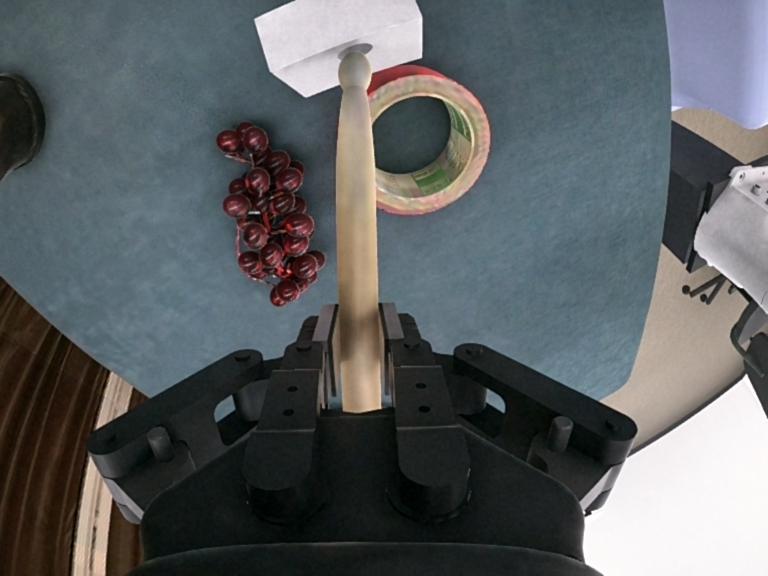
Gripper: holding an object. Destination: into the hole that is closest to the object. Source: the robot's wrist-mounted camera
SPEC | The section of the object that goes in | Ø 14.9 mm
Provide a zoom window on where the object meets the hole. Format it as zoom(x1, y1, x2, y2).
zoom(260, 0, 440, 180)
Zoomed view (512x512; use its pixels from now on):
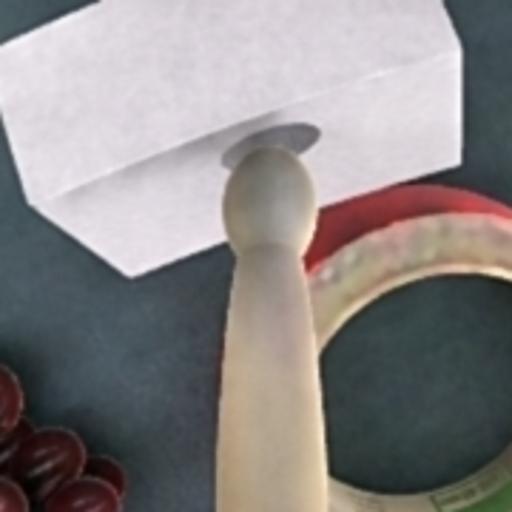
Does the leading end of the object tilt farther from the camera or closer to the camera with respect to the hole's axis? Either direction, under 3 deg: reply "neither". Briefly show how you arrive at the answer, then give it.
If it were straight, the object would be seen about 68° from end-on
It's seen about 56° from end-on
Its tail end leans 68 - 56 = 12° closer to the camera, so its leading end points farther from the camera
Final answer: Farther
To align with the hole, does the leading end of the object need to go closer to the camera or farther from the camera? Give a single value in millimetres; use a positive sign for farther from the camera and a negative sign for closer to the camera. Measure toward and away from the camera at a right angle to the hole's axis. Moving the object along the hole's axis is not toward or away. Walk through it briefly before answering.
Leading end at (269, 149), hole at (270, 147)
Gap along the axis ≈ 5.4 mm
Pushed straight in, it lands at (259, 122)
Its miss has a component of 27.7 px closer to the camera
Scale that way ≈ 2.21 px/mm
Offset = 27.7 / 2.21 = 12.5 mm
Final answer: 12.5
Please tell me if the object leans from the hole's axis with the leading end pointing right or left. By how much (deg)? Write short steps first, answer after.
Leading end at (269, 149)
50 mm back along its center line: (270, 430)
If it were straight, that would be at (366, 428)
The difference has a component of 88.7 px left
At about 6.61 px/mm, that's 88.7 / 6.61 = 13.4 mm
Its tail end leans asin(13.4 / 50) = 16° that way, so its leading end points right
Final answer: Right, 16 deg
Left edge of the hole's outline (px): (221, 164)
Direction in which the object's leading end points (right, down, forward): [-0.02, -1.00, -0.03]
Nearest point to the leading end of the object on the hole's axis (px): (280, 173)
